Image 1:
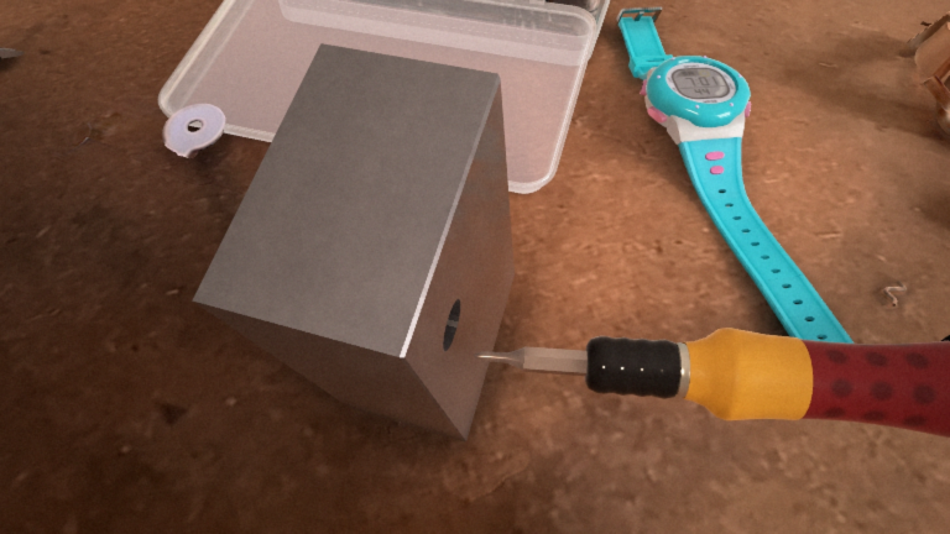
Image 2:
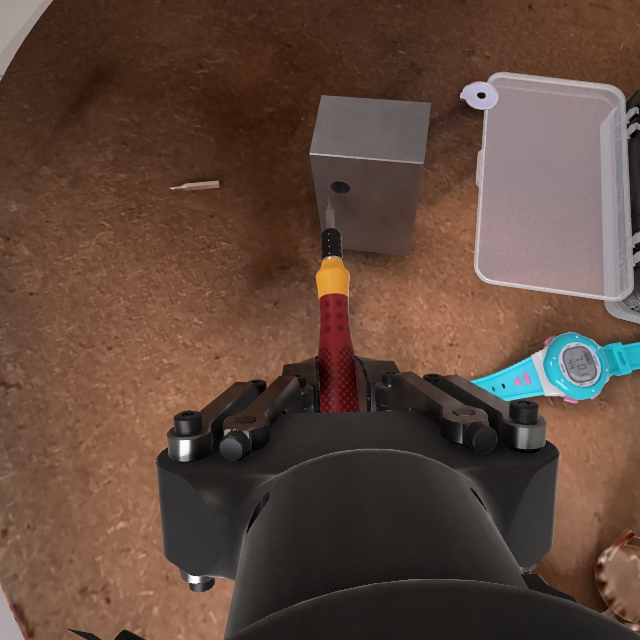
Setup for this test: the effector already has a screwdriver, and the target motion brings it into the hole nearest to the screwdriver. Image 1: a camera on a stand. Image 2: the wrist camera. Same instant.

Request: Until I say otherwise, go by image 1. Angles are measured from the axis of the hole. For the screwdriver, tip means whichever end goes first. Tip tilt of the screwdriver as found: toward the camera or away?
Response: As found, the tip is tilted 4° toward the camera.
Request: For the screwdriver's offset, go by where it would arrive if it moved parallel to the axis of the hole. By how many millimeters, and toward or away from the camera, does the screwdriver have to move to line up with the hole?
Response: 2 mm away from the camera.
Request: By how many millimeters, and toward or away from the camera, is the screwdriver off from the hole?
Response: 2 mm toward the camera.
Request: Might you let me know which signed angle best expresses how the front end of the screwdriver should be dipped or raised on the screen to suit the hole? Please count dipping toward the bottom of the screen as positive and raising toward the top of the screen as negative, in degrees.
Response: -11°
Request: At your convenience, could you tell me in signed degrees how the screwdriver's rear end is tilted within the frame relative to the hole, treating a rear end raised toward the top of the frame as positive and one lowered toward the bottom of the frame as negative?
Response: +11°
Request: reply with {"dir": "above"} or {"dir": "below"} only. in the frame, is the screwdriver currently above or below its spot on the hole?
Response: {"dir": "below"}
